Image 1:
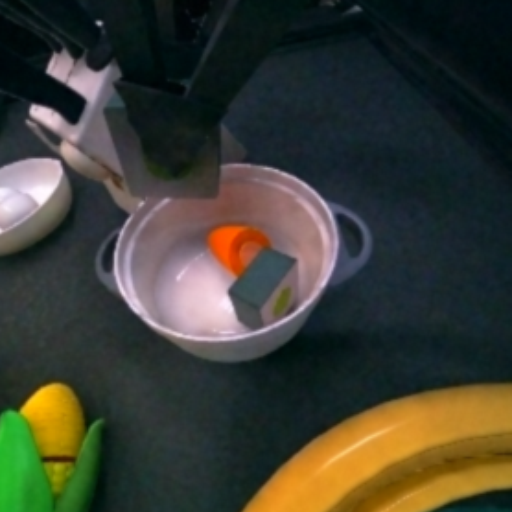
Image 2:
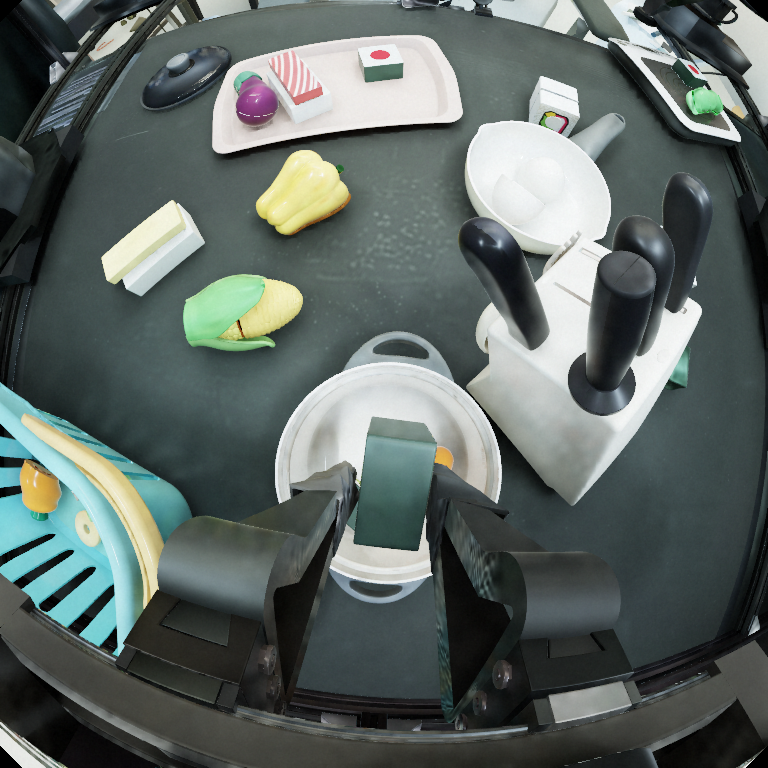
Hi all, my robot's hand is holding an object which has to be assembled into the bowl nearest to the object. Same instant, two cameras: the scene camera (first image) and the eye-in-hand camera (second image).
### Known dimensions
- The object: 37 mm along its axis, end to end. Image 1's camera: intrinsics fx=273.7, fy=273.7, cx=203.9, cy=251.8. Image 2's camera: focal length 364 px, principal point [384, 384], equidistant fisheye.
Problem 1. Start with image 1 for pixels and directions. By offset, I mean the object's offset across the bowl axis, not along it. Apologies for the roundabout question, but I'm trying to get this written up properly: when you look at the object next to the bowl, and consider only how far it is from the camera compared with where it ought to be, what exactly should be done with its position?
Move it closer to the camera

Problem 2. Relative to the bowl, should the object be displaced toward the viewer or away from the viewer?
Toward the viewer

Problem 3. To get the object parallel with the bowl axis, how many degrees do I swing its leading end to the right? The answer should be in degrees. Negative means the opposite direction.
8

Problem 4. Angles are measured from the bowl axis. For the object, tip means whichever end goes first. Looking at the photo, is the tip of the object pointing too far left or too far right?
It's pointing too far left.
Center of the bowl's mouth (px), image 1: [218, 232]
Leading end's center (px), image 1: [177, 182]
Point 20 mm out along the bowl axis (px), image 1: [212, 205]
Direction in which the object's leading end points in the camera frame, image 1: [0.05, 0.61, 0.79]
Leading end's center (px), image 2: [391, 463]
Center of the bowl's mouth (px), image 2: [388, 478]
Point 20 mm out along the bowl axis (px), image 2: [388, 487]
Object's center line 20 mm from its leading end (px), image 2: [392, 480]
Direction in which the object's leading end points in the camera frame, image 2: [0.01, -0.06, 1.00]
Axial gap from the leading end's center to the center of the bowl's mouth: 35.4 mm
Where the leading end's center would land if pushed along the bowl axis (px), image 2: [391, 453]
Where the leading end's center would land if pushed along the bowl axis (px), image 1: [195, 234]

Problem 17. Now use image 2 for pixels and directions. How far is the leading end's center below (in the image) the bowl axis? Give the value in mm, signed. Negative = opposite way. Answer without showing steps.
-12.6

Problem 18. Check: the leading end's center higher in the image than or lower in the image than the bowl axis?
Higher
